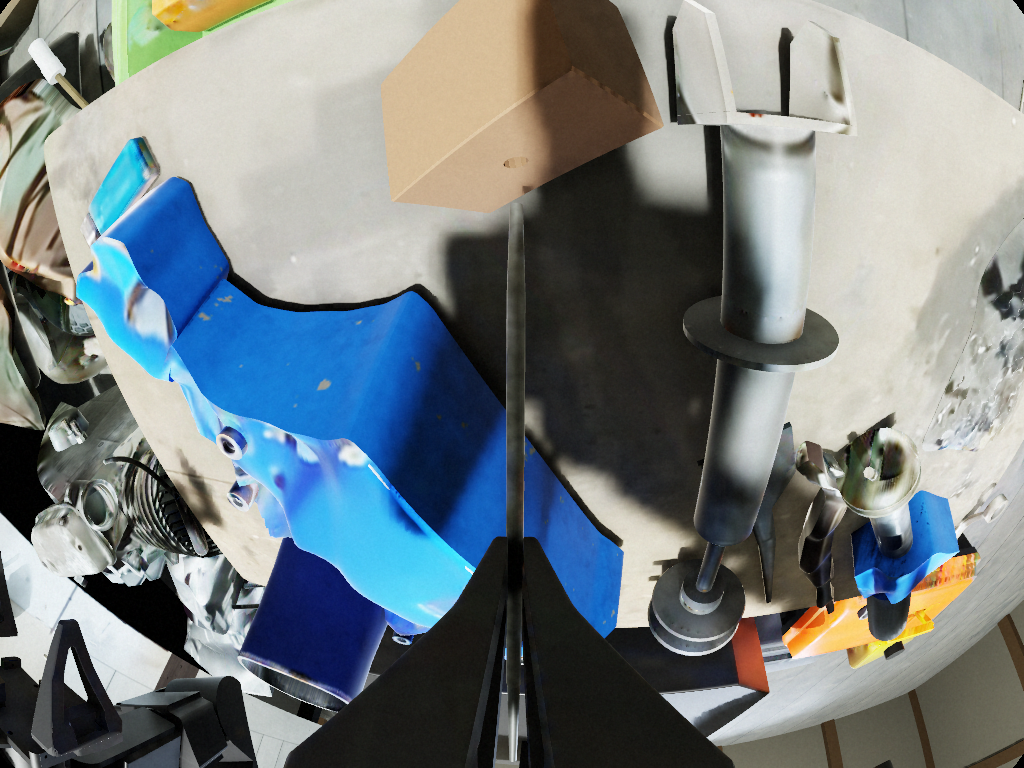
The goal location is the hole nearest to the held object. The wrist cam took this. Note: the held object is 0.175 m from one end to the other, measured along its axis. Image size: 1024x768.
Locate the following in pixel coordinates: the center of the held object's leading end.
(516, 204)
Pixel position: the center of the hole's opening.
(515, 162)
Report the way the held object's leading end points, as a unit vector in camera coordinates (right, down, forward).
[0.00, -0.99, -0.11]
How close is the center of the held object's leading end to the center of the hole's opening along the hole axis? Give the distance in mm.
11.2 mm
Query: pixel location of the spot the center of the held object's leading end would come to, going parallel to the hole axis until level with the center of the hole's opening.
(508, 162)
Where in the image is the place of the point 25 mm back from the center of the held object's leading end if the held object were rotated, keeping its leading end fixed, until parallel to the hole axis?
(535, 309)
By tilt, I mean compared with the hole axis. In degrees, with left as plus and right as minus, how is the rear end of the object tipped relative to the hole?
+10°
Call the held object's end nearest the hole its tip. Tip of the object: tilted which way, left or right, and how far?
10° to the right
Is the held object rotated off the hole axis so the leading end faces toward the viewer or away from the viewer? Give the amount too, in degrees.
4° toward
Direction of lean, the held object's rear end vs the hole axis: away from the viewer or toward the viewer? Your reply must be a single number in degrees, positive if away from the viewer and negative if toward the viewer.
4
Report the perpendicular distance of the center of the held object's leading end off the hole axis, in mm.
1.9
